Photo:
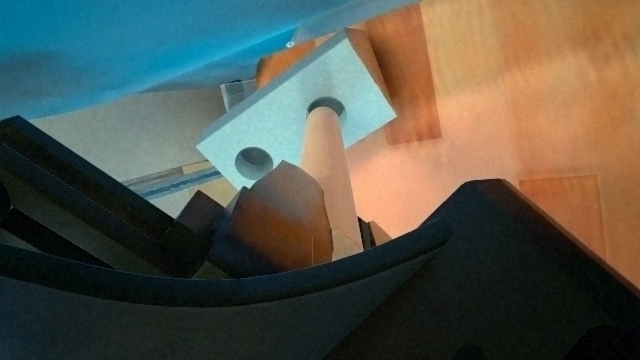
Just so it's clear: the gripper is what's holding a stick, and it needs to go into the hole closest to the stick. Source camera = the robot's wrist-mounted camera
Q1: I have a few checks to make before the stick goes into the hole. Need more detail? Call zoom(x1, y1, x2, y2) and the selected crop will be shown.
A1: zoom(250, 60, 420, 230)
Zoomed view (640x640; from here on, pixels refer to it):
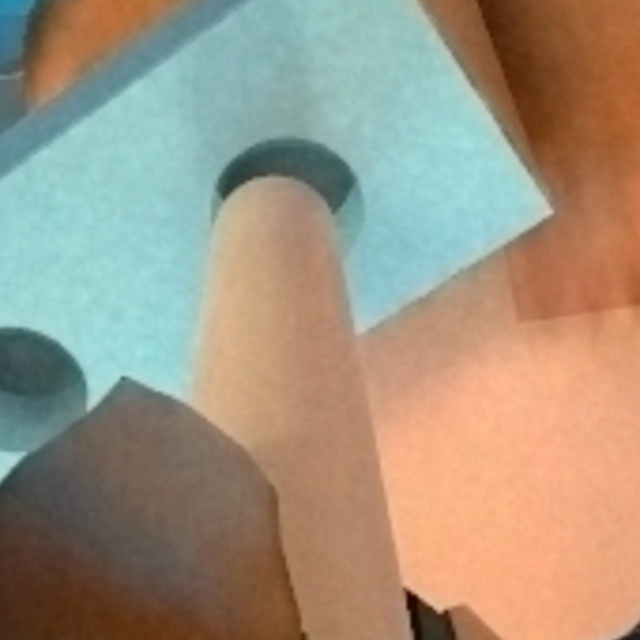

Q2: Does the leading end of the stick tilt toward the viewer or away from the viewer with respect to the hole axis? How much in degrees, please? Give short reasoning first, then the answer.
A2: Leading end at (275, 236)
50 mm back along its center line: (280, 366)
If it were straight, that would be at (285, 449)
The difference has a component of 79.1 px toward the viewer
At about 9.43 px/mm, that's 79.1 / 9.43 = 8.4 mm
Its rear end leans asin(8.4 / 50) = 10° that way, so its leading end points away from the viewer
Answer: Away, 10 deg

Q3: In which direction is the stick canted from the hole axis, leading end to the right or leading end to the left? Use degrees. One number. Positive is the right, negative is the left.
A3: 0

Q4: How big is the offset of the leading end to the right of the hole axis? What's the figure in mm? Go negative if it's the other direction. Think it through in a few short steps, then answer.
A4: Leading end at (275, 236), hole at (287, 211)
Gap along the axis ≈ 3.1 mm
Pushed straight in, it lands at (274, 226)
Its miss has a component of 13.9 px to the left
Scale that way ≈ 8.12 px/mm
Offset = 13.9 / 8.12 = 1.7 mm
Answer: -1.7

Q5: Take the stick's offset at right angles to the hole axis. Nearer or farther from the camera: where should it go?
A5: nearer

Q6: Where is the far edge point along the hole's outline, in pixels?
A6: (291, 282)

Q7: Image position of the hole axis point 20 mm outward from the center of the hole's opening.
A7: (292, 280)
